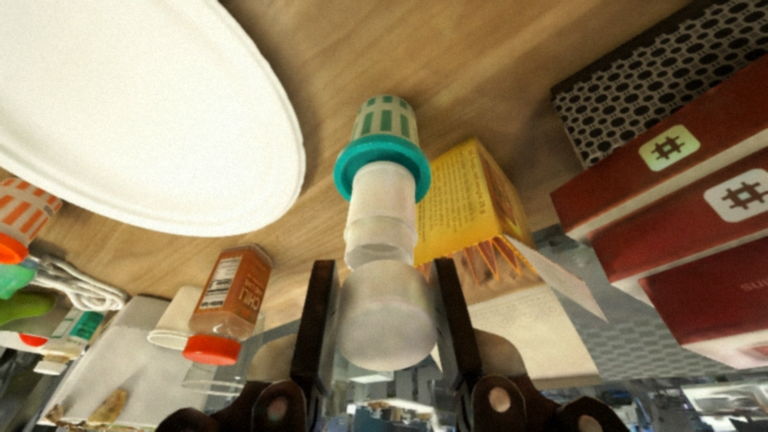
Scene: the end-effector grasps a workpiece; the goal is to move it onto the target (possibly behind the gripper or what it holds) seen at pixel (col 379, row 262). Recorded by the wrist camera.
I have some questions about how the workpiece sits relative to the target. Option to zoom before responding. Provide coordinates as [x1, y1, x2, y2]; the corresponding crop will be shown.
[310, 200, 520, 410]
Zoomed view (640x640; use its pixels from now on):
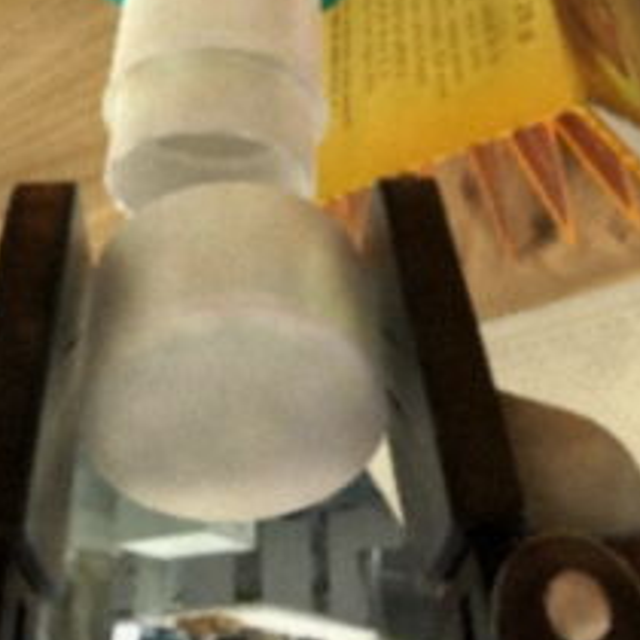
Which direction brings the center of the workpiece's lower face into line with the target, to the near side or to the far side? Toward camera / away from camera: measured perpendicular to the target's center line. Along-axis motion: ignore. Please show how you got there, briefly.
Leading end at (229, 288), target at (211, 190)
Gap along the axis ≈ 17.5 mm
Pushed straight on, it lands at (233, 165)
Its miss has a component of 26.4 px to the near side
Scale that way ≈ 3.85 px/mm
Offset = 26.4 / 3.85 = 6.9 mm
Answer: Far side
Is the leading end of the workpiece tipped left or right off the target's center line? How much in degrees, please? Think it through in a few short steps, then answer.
Leading end at (229, 288)
20 mm back along its center line: (234, 432)
If it were straight, that would be at (223, 465)
The difference has a component of 9.3 px right
At about 9.61 px/mm, that's 9.3 / 9.61 = 1.0 mm
Its rear end leans asin(1.0 / 20) = 3° that way, so its leading end points left
Answer: 3 degrees left
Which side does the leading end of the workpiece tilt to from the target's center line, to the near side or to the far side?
Far side
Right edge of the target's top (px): (318, 195)
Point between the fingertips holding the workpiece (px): (227, 215)
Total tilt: 21 degrees
